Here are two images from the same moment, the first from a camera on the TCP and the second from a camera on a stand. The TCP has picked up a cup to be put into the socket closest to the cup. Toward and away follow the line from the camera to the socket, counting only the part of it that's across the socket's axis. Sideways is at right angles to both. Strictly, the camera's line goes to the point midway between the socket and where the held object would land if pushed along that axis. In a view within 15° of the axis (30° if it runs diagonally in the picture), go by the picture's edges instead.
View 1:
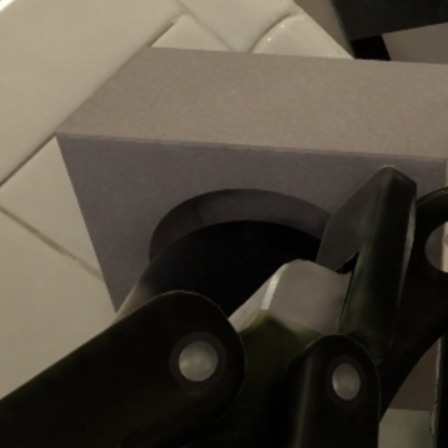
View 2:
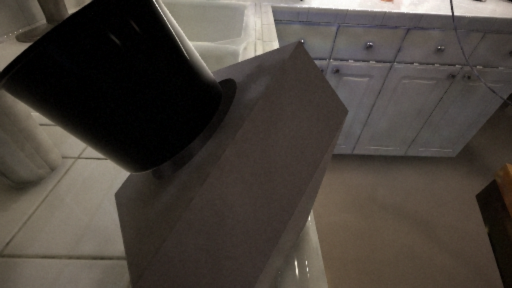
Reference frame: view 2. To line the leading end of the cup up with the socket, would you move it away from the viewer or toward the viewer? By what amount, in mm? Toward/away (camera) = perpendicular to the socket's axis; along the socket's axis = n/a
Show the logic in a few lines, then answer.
View 2: leading end at (175, 126), socket at (191, 125)
View 1: leading end at (255, 309), socket at (265, 278)
Let g be the gap along the axis, d the offset away from view 2's camera, and s the offset downward in view 2
s ≈ 6.5 mm
In view 2 it looks 6.6 mm out along the axis: 0.96 g + 0.28 d - 0.01 s = 6.6
In view 1 it looks 0.7 mm across the axis (right is positive): -0.98 d + 0.22 s = 0.7
Solving: g = 6.7 mm, d = 0.7 mm
Answer: toward, 0.7 mm
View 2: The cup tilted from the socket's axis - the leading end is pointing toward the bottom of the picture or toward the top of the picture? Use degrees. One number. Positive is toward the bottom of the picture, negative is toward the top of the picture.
9
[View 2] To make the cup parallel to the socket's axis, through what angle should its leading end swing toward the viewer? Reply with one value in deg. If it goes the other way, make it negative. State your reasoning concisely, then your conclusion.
If it were straight, the cup would be seen about 76° from end-on
It's seen about 71° from end-on
Its rear end leans 76 - 71 = 5° toward the viewer, so its leading end points away from the viewer
Answer: 5
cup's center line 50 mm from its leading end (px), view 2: (100, 51)
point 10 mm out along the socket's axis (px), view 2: (178, 114)
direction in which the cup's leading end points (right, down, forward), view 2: [0.50, 0.65, 0.57]
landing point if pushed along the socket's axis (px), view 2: (184, 133)
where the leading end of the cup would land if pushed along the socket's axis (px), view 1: (262, 291)
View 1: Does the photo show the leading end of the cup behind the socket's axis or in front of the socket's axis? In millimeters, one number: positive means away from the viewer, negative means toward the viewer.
6.5
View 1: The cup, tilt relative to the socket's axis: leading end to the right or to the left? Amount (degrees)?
left, 3 deg
